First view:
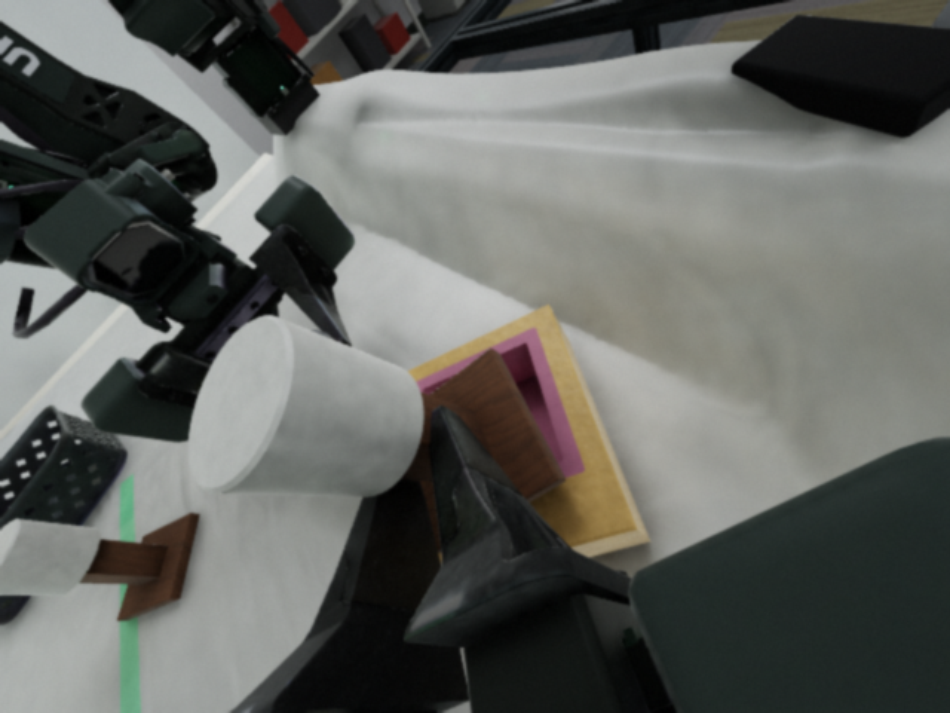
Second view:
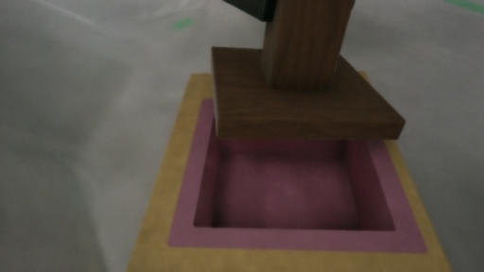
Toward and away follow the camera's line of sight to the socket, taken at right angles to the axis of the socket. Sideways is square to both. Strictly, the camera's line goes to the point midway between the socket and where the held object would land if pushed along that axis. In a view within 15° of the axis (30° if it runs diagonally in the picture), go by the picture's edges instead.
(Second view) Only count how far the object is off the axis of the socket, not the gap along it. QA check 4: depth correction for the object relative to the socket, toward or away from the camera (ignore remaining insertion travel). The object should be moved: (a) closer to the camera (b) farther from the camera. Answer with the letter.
a

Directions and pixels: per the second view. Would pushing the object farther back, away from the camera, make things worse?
Yes

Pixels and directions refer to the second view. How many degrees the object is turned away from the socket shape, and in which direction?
9° counterclockwise

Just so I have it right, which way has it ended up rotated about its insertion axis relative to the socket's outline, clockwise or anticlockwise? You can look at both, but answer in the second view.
Anticlockwise

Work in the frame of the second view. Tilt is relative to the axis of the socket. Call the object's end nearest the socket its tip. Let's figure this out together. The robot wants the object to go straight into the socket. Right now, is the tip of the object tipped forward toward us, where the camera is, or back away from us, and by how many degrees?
Forward toward us, 9 degrees.

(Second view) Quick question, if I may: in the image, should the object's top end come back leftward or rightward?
It should come back 7° leftward.

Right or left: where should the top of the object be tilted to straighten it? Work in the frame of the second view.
left
